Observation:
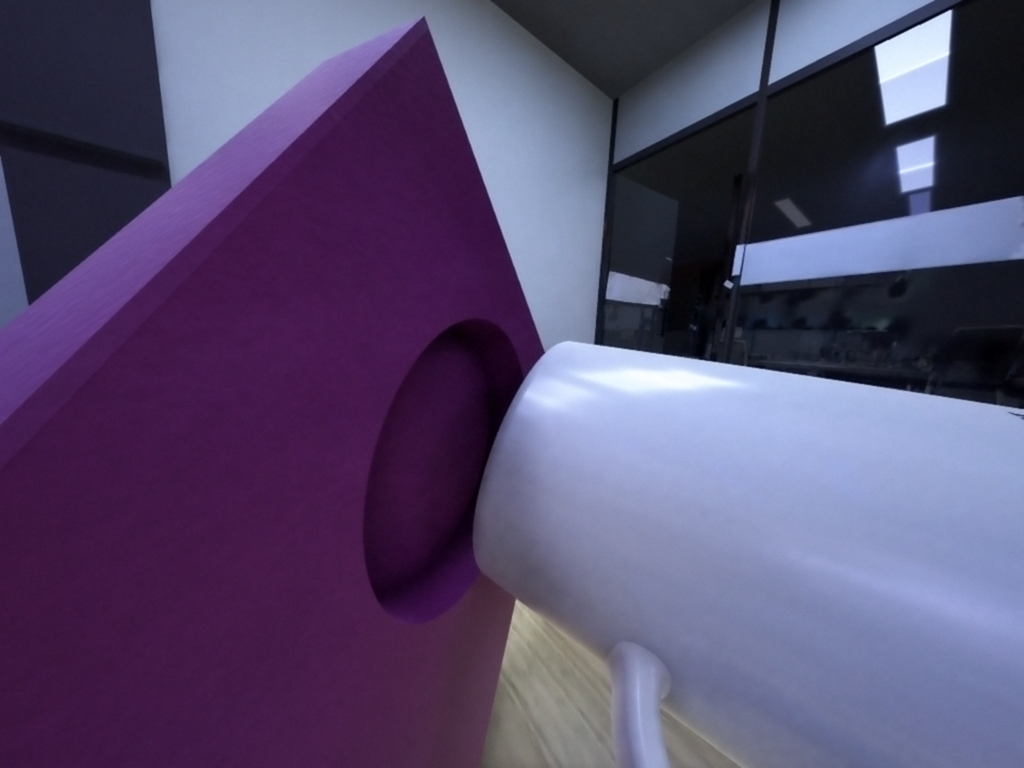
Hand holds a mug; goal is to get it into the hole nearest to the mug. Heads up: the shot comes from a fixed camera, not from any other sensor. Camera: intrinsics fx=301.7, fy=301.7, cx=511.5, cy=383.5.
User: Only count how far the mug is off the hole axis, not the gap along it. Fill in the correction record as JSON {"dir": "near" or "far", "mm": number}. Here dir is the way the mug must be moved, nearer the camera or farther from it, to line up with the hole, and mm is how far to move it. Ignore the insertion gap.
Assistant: {"dir": "near", "mm": 17.1}

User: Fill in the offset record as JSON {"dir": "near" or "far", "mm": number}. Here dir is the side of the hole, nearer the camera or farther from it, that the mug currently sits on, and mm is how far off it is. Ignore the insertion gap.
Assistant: {"dir": "far", "mm": 17.1}

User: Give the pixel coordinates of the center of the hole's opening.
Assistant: (478, 458)

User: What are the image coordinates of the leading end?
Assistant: (533, 449)

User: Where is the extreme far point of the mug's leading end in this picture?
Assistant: (556, 456)

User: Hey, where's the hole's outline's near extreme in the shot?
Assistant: (375, 445)

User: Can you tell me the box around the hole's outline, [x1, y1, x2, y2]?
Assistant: [363, 319, 526, 623]

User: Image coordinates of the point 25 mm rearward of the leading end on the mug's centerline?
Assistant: (616, 483)

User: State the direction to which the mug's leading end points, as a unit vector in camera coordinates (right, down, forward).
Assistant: [-0.87, -0.28, 0.41]

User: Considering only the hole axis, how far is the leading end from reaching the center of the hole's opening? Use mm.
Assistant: 9.5 mm

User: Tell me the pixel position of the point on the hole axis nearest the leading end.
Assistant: (511, 465)

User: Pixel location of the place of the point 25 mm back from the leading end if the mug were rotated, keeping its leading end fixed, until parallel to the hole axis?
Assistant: (620, 465)

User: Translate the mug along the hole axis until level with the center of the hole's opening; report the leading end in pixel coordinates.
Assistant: (505, 444)
